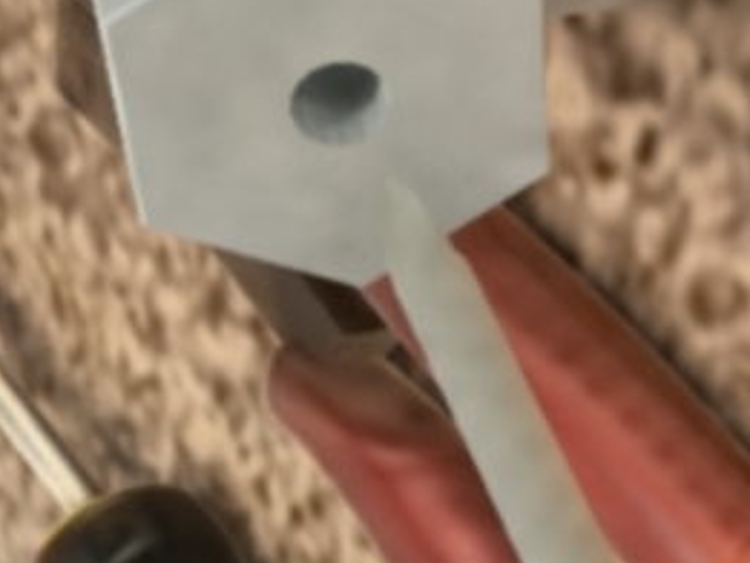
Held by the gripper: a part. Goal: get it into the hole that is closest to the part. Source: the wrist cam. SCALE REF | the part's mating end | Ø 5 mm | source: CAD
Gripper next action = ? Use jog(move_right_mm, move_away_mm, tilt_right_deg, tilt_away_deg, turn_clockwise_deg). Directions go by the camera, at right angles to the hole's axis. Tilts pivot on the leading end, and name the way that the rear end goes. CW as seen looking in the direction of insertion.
jog(-1.3, -3.4, -6, -4, 0)
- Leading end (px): (386, 182)
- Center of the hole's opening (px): (340, 104)
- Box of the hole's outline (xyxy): [290, 62, 390, 145]
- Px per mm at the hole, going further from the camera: 12.6
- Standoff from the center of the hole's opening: 4.8 mm
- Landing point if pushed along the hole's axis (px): (372, 140)
